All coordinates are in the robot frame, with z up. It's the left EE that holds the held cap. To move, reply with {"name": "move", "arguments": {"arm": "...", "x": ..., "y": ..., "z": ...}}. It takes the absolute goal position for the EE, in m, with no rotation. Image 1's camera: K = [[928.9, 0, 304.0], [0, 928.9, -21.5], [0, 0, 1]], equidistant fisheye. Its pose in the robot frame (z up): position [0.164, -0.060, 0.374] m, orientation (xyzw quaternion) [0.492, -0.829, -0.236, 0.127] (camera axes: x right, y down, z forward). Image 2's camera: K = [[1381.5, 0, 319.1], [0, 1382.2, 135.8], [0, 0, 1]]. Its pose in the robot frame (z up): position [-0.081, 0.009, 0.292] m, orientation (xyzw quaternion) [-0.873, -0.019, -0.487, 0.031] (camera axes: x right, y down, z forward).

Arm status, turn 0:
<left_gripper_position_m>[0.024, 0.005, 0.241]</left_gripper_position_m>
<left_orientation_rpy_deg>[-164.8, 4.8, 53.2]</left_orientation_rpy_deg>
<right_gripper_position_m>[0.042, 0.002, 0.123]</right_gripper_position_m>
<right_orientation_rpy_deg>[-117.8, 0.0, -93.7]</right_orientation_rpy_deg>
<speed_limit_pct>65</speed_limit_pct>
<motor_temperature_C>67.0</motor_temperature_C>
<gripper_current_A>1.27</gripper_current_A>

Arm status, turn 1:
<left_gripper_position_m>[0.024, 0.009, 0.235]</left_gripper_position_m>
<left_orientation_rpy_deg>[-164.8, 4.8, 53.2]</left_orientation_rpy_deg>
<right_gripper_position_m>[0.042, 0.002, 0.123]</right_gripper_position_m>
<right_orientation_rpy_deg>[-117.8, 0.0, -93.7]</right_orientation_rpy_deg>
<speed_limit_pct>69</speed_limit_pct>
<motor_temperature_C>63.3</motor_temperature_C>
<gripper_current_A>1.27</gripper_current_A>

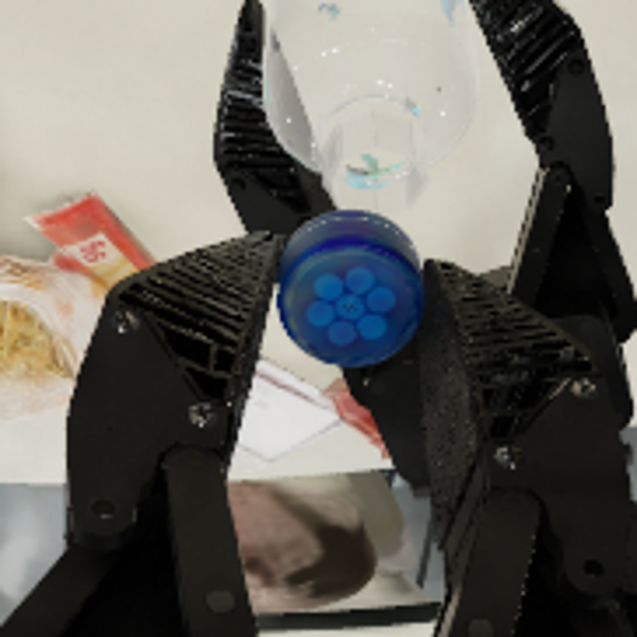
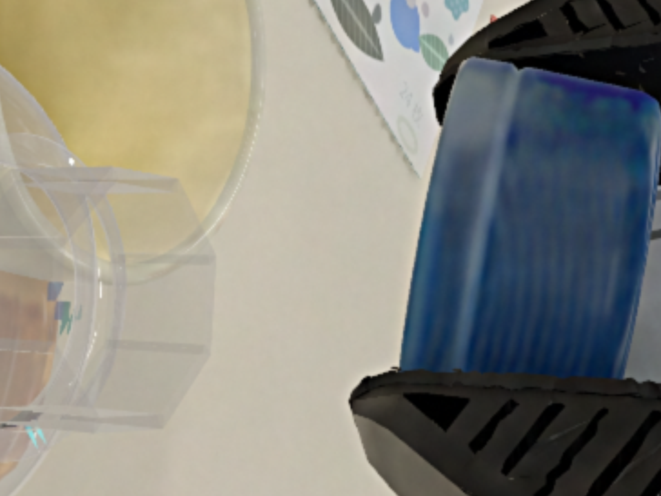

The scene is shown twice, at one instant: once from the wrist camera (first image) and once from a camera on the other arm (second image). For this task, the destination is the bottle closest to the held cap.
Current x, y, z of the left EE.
[0.024, 0.009, 0.235]

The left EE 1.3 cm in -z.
{"name": "move", "arguments": {"arm": "left", "x": 0.024, "y": 0.009, "z": 0.222}}

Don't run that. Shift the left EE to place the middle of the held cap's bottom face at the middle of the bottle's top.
{"name": "move", "arguments": {"arm": "left", "x": 0.021, "y": 0.003, "z": 0.206}}
